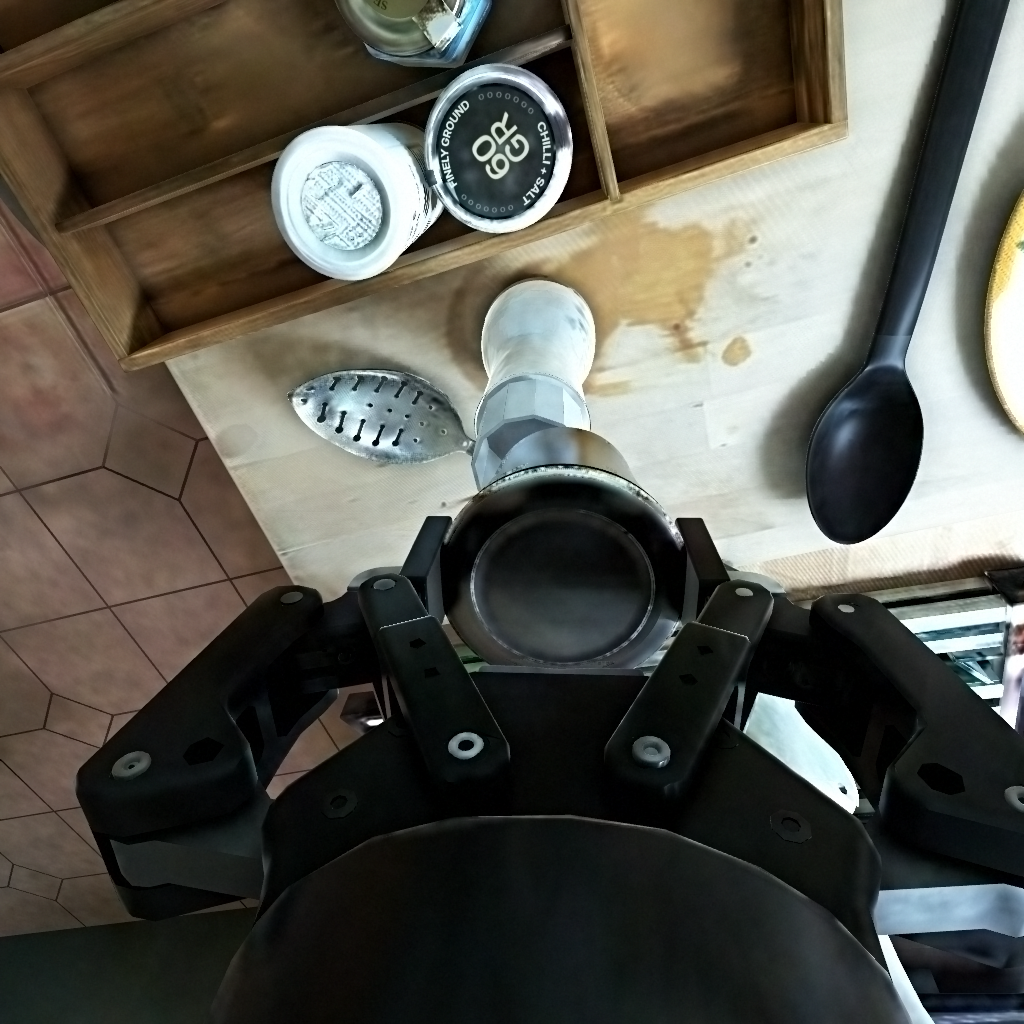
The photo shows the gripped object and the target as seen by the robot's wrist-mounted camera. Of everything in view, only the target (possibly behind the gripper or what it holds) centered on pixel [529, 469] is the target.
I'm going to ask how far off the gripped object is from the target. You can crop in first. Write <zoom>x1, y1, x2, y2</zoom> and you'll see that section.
<zoom>340, 340, 730, 730</zoom>
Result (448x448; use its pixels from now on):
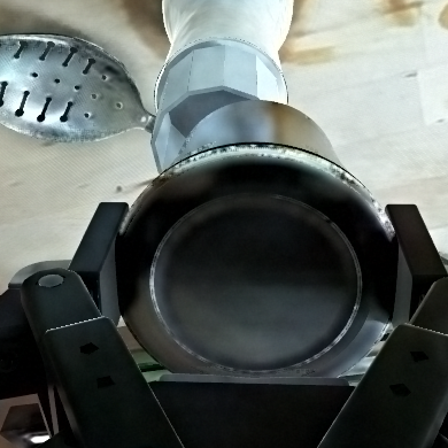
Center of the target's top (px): (217, 148)
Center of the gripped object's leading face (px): (256, 176)
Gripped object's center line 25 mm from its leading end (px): (255, 214)
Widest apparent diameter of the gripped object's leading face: 162 px
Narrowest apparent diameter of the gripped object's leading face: 148 px
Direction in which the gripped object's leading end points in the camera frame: [0.08, -0.42, 0.90]
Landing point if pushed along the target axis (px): (255, 153)
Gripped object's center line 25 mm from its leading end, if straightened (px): (258, 223)

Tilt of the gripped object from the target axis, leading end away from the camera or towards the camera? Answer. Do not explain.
Away

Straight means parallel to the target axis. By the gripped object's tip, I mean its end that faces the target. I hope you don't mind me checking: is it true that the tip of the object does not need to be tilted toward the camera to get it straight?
No

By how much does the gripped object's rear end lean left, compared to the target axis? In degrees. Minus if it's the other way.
1.4

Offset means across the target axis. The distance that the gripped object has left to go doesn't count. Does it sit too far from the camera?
Yes.

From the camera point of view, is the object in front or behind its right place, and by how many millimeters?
Behind, 2 mm
